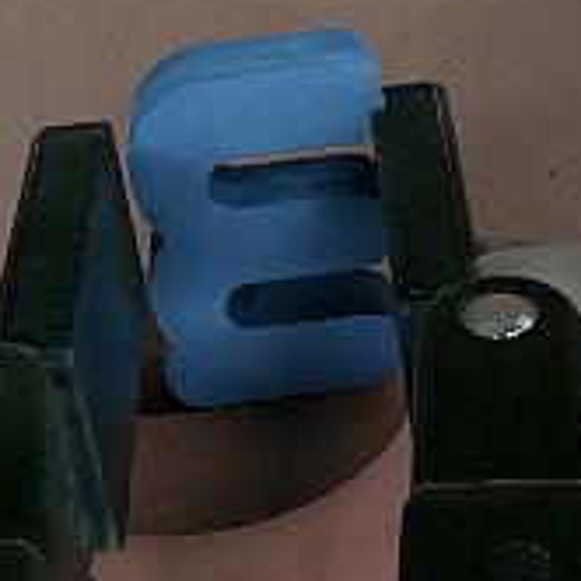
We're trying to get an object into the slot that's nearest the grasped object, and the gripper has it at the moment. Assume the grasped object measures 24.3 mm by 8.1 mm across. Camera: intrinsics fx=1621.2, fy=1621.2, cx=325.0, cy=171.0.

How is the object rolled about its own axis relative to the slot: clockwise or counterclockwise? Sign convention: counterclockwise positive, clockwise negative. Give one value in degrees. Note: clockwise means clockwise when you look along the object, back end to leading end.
1
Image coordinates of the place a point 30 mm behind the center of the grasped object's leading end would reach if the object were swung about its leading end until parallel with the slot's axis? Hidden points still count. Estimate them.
(254, 119)
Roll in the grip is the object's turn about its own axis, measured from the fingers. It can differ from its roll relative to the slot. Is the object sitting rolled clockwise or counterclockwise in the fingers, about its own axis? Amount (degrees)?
Counterclockwise, 1°
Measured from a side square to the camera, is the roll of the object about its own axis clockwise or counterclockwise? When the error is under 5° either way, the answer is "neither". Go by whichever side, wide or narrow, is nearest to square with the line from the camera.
neither
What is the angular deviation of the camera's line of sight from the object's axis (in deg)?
53°
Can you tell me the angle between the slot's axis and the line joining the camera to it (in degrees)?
53°
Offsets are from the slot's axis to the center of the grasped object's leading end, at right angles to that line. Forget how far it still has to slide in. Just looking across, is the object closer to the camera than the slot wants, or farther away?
closer
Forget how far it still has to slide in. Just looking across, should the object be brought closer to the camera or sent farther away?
farther away
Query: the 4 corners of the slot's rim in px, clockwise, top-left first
(78, 365), (322, 340), (327, 398), (71, 424)
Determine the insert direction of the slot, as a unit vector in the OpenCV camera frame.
[0.09, 0.86, 0.51]
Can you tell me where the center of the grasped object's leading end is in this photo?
(287, 374)
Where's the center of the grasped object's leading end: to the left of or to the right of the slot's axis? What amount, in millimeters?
Right, 9.0 mm
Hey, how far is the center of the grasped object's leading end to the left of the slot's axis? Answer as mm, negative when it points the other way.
-9.0
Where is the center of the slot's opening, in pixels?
(200, 381)
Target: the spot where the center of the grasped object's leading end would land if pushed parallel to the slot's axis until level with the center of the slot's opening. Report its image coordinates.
(288, 380)
